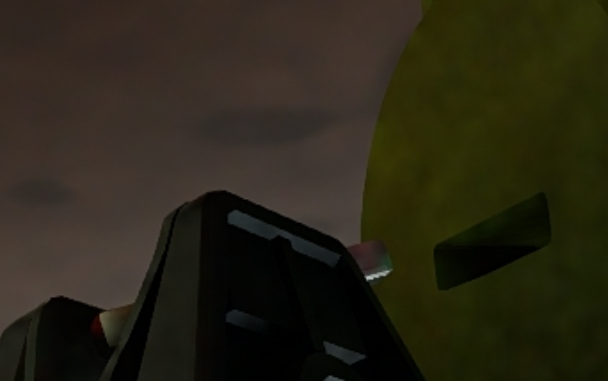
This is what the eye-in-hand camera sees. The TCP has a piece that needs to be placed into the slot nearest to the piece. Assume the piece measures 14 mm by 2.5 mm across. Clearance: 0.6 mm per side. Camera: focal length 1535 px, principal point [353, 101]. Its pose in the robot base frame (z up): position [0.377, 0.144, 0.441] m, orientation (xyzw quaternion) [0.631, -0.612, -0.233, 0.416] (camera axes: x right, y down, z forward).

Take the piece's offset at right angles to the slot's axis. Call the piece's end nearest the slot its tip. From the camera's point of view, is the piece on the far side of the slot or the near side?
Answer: The far side
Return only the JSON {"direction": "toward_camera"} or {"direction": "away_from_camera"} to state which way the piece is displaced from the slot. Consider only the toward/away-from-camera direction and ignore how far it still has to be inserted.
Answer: {"direction": "away_from_camera"}
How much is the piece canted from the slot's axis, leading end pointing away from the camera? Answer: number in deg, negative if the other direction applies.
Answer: -1
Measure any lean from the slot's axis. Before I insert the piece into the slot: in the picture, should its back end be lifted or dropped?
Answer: Lifted
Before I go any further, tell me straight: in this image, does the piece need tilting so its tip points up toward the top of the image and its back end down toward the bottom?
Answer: No
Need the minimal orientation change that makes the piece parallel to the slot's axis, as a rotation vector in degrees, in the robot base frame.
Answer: [-11, 3, -9]
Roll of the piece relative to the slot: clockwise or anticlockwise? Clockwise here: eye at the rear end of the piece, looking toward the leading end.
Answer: Anticlockwise
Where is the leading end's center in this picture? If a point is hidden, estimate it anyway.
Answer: [382, 259]
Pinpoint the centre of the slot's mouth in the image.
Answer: [488, 245]
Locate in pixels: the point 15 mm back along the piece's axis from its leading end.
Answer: [173, 316]
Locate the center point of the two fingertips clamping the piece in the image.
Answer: [203, 307]
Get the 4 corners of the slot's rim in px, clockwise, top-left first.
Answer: [432, 246], [545, 189], [553, 244], [438, 295]
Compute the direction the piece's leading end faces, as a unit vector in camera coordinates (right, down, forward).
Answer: [0.88, -0.19, 0.43]
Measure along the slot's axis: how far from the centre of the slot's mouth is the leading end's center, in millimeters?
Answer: 7.2 mm
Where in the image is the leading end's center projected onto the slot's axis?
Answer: [395, 243]
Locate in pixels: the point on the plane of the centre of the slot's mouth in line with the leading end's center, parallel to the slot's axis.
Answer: [475, 261]
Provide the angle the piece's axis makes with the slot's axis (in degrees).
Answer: 15
